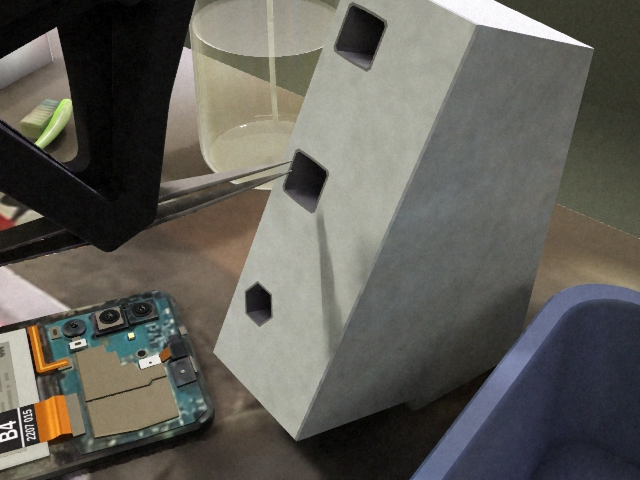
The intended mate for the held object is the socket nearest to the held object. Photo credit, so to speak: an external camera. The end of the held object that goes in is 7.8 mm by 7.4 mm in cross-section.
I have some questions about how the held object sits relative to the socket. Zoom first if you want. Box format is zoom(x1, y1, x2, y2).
zoom(200, 70, 400, 270)
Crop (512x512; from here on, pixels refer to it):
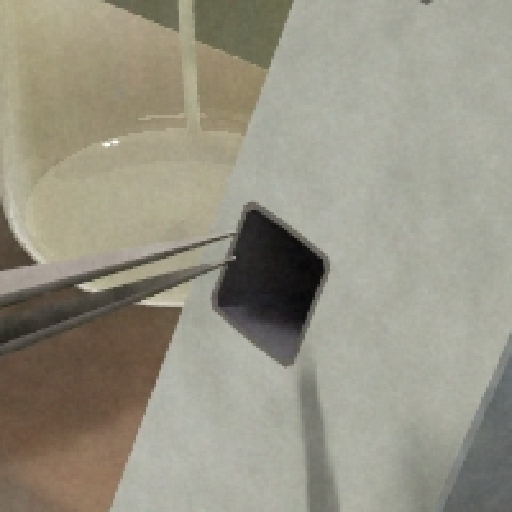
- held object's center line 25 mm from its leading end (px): (45, 300)

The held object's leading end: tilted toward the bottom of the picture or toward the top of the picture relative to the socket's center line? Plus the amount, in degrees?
up, 11.7°

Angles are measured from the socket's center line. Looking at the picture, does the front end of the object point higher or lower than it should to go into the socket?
higher

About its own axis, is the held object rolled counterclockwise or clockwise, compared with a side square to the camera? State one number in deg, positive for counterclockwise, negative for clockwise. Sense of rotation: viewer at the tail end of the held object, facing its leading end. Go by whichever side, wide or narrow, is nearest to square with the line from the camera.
-27.3
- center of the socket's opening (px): (269, 283)

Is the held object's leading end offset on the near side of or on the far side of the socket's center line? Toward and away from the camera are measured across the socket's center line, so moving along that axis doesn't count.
near side

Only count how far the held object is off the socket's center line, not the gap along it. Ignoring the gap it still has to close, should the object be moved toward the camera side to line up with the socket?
No

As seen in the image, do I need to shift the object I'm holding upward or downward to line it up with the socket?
downward

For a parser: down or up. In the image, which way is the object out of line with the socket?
up
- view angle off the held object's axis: 52.4°

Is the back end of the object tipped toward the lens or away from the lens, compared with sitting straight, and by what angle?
Away from the lens, 6.2°

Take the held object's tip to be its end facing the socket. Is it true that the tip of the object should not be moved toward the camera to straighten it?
Yes
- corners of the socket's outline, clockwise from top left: (250, 203), (328, 261), (287, 364), (213, 304)
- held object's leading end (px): (234, 245)

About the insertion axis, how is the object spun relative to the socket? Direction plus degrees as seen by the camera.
CCW 11.7°

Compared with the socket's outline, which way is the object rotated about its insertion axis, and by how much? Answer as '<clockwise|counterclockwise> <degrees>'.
counterclockwise 11.7
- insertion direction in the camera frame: [0.69, -0.08, 0.72]
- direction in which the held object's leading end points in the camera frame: [0.74, -0.27, 0.61]
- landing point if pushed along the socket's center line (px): (281, 245)
